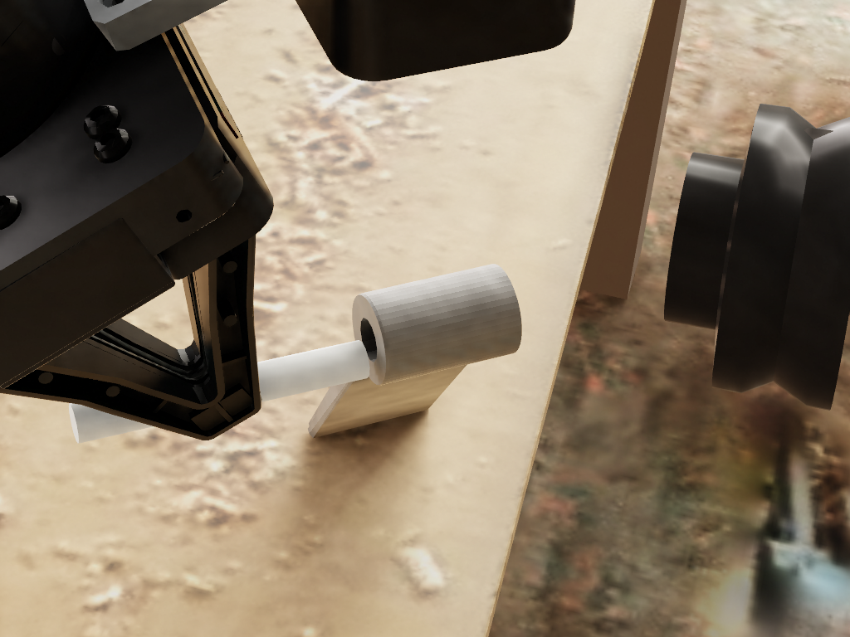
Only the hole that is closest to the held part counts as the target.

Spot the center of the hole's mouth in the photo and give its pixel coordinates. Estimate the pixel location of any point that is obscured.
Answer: [368, 339]

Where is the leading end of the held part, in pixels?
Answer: [363, 359]

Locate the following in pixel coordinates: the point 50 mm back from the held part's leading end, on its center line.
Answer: [124, 412]

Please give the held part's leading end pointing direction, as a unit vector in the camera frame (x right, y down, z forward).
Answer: [0.93, -0.20, 0.31]

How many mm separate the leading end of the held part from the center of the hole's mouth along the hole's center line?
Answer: 2.7 mm

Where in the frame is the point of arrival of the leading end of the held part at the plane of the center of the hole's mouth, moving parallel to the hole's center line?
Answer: [375, 356]

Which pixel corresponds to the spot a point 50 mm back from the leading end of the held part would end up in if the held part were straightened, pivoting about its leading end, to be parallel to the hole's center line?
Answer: [125, 415]

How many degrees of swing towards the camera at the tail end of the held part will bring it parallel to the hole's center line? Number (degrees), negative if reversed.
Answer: 1.0

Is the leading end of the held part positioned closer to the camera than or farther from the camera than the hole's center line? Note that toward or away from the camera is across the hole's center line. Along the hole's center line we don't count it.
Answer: Closer

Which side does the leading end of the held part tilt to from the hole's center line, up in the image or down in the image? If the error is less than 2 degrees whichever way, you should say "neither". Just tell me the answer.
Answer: neither
